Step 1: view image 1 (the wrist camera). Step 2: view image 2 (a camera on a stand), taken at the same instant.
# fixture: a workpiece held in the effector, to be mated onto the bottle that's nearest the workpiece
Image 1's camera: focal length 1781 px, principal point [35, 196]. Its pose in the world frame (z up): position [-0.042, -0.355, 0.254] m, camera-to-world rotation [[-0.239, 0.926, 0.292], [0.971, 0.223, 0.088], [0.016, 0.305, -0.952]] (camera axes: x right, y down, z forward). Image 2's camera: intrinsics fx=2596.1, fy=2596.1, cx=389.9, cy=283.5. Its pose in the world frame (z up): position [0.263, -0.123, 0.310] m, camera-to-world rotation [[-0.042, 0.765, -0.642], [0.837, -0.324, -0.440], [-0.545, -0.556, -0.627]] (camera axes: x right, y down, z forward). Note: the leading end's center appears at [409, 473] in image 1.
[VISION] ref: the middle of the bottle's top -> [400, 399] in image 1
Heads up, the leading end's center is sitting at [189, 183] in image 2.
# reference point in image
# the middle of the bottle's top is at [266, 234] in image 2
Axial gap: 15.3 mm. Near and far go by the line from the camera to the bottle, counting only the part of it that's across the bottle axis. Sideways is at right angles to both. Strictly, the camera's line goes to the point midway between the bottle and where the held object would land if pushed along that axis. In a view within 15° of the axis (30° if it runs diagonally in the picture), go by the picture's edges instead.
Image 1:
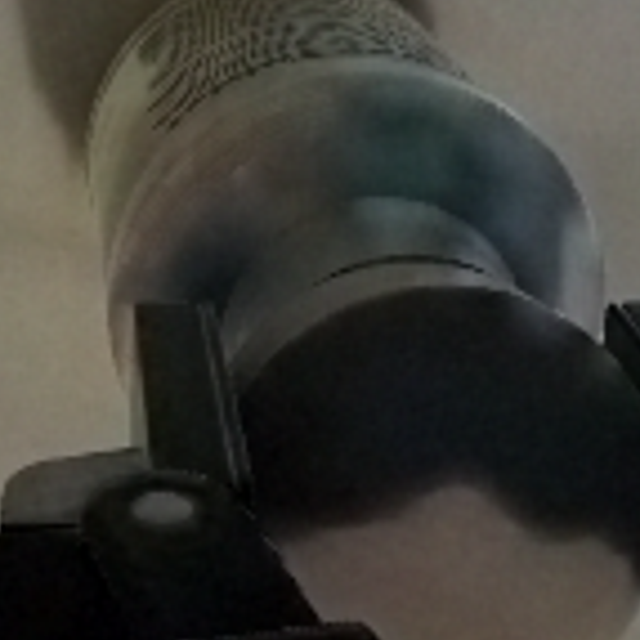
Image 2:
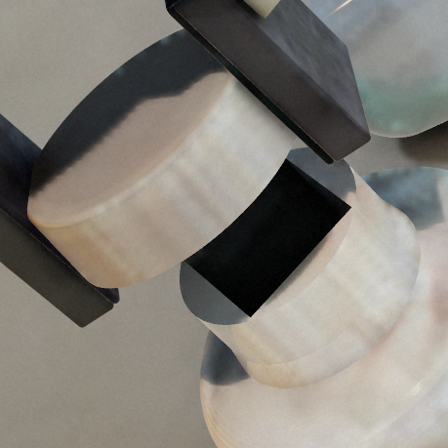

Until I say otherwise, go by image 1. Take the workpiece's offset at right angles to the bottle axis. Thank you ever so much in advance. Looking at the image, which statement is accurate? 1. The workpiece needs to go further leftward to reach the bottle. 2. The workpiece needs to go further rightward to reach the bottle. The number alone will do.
2

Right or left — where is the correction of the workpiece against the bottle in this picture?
Right

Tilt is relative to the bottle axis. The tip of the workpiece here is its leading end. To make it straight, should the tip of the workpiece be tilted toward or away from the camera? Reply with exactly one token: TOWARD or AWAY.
TOWARD

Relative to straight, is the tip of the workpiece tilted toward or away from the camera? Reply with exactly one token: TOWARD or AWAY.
AWAY
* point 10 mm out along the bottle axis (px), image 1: [423, 443]
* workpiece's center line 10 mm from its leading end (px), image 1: [433, 504]
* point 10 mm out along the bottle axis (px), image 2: [225, 194]
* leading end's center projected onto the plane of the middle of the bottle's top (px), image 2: [253, 245]
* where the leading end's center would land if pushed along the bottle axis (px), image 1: [376, 404]
